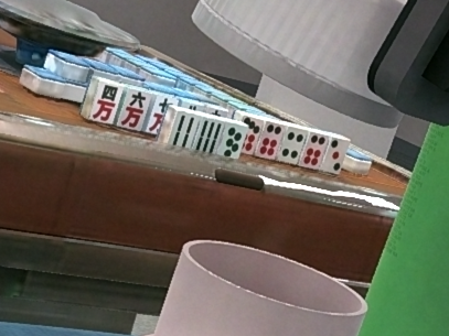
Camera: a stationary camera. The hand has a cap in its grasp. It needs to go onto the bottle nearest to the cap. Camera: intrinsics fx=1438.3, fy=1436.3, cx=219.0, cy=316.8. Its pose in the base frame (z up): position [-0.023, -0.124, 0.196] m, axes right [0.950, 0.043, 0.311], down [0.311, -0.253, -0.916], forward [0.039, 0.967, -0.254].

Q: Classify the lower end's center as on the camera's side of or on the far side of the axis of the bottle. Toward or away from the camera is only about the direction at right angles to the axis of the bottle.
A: far side
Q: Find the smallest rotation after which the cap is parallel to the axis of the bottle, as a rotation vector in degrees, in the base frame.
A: [-4, -9, 0]
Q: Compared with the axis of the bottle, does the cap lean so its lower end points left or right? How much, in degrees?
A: 10° left
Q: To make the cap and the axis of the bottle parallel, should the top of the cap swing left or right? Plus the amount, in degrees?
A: 10° left
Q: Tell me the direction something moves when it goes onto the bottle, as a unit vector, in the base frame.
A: [0.00, 0.00, -1.00]
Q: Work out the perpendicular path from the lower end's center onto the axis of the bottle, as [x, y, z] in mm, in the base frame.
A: [8.0, -7.3, 0.0]
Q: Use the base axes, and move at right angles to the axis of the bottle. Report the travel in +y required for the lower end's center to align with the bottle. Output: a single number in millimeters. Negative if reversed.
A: -7.3
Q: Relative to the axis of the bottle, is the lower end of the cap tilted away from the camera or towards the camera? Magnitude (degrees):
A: 4° away
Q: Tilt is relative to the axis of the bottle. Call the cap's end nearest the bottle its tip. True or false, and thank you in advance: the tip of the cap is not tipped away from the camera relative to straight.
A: False
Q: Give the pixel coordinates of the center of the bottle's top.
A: [275, 275]
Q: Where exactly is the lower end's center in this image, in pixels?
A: [294, 70]
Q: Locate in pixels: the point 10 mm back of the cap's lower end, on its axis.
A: [322, 19]
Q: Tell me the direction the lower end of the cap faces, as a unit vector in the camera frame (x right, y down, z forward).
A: [-0.46, 0.83, 0.31]
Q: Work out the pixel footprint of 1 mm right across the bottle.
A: 5.7
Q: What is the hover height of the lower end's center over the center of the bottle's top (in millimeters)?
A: 34.0
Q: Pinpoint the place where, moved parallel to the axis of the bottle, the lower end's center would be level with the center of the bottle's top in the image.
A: [233, 252]
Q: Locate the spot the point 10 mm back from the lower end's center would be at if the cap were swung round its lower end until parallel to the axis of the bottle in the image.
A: [313, 15]
